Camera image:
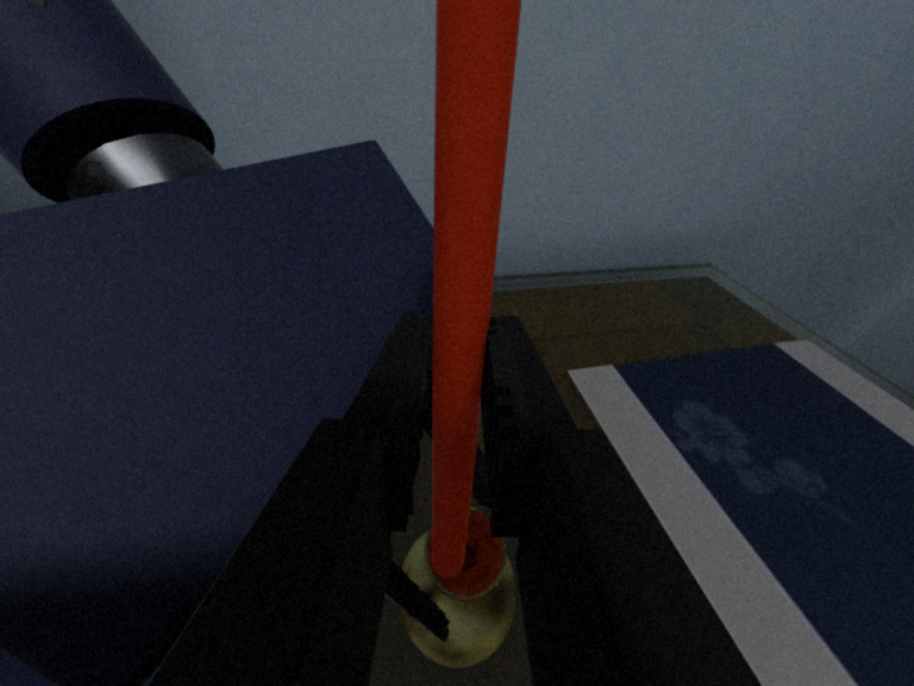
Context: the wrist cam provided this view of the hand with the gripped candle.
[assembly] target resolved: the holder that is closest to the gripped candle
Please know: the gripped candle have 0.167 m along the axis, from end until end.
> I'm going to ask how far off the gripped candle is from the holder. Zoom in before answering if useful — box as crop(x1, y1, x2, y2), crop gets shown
crop(300, 426, 560, 686)
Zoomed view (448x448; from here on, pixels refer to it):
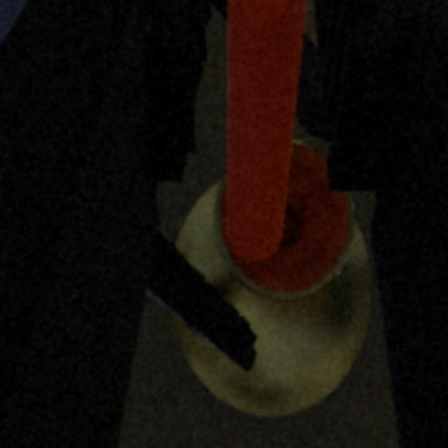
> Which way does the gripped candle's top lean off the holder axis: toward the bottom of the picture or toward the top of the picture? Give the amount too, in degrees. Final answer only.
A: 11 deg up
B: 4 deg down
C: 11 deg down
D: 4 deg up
A
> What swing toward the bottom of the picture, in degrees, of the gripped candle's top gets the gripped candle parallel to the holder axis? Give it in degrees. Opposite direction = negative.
11
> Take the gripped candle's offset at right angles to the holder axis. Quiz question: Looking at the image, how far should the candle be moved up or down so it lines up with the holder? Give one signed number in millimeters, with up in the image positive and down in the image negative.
+10 mm
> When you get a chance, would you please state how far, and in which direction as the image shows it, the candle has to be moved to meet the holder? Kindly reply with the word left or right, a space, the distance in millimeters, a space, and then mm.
right 8 mm
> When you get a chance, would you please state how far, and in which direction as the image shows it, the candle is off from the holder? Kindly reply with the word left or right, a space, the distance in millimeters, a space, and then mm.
left 8 mm
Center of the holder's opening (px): (284, 210)
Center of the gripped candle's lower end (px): (254, 230)
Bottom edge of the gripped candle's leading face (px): (254, 263)
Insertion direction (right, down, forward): [-0.05, 0.74, 0.68]
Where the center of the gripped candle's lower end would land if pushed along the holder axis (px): (251, 259)
